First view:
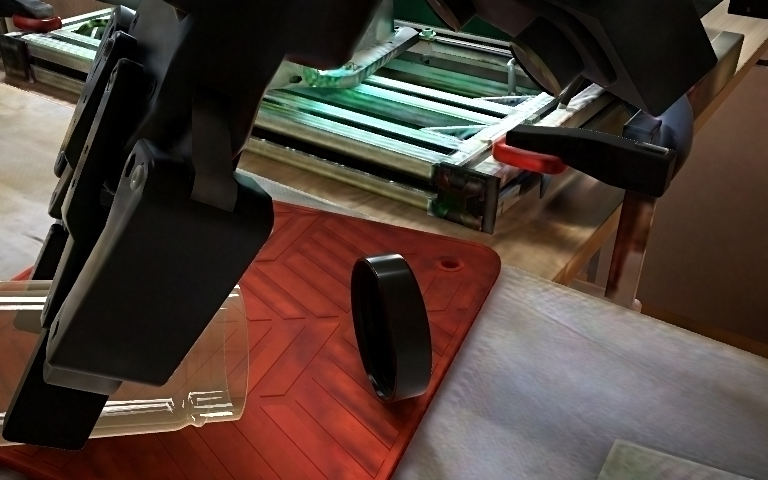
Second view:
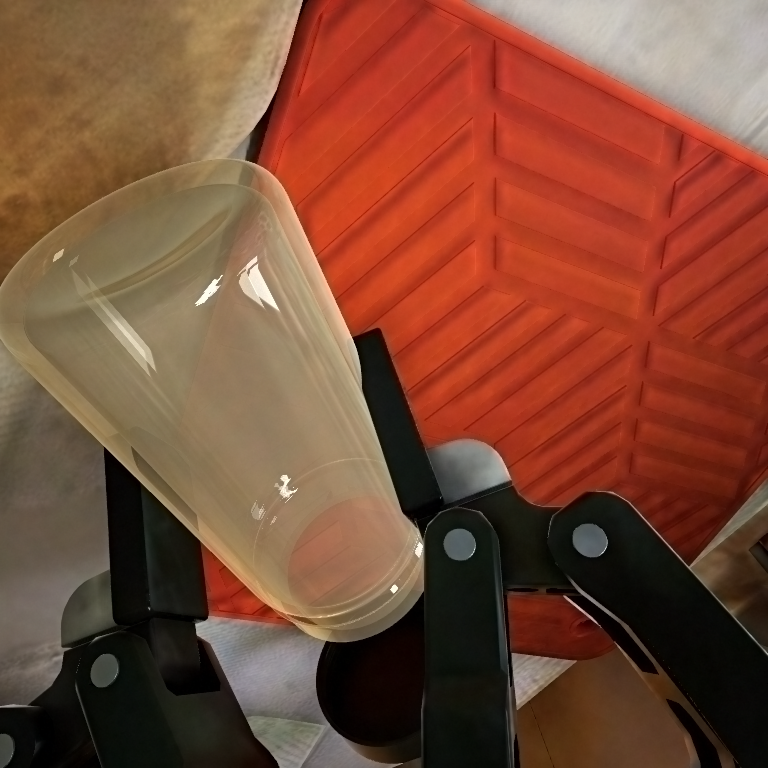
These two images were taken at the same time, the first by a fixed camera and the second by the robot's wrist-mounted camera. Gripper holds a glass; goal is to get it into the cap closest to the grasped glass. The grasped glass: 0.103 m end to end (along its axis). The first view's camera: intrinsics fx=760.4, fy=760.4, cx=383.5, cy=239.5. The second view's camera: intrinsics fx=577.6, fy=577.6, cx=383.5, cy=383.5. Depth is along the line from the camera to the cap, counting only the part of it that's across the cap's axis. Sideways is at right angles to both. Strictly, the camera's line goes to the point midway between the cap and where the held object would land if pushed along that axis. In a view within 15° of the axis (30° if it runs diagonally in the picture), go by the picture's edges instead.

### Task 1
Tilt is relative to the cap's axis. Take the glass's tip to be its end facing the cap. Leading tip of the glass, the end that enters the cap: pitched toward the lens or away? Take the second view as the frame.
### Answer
Away

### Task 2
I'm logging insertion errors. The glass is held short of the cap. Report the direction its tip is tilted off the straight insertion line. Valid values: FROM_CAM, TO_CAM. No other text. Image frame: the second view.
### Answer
FROM_CAM

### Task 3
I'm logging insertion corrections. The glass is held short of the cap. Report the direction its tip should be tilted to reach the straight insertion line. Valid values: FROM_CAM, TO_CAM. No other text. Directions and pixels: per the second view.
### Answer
TO_CAM

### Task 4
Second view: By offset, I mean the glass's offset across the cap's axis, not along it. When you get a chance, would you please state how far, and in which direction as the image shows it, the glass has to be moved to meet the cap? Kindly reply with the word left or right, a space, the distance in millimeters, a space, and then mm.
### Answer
left 6 mm
